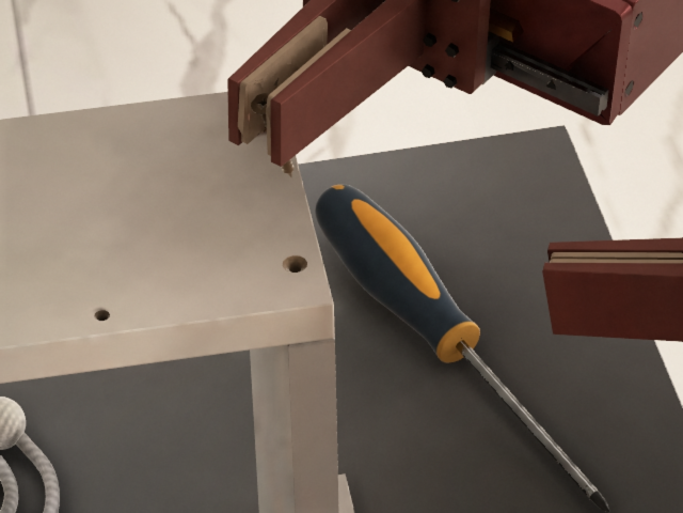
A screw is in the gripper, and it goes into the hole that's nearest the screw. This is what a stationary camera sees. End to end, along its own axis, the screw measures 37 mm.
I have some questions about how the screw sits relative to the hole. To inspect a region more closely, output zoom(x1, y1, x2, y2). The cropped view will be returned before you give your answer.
zoom(180, 140, 380, 340)
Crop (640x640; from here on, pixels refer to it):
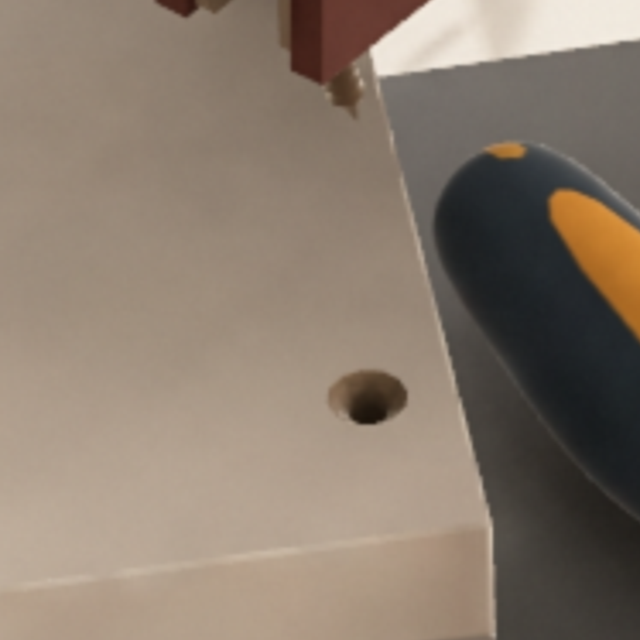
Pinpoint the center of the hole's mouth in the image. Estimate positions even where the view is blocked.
(367, 397)
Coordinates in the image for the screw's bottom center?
(357, 121)
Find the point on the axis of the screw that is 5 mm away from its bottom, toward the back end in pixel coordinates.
(345, 90)
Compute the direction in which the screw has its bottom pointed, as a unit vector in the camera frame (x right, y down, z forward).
[0.21, 0.55, 0.81]
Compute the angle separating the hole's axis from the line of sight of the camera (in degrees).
48°
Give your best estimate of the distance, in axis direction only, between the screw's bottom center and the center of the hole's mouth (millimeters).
34.9 mm
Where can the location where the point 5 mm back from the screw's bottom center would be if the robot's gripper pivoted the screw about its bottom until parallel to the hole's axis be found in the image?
(355, 80)
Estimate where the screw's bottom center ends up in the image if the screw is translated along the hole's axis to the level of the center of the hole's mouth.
(368, 401)
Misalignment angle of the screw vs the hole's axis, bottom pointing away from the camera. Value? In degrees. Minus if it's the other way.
13
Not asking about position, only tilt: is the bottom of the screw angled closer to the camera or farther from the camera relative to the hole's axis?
farther
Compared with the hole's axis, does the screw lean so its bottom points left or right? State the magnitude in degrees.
right, 12°
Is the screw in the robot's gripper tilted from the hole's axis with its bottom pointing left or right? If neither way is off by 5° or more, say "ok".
right
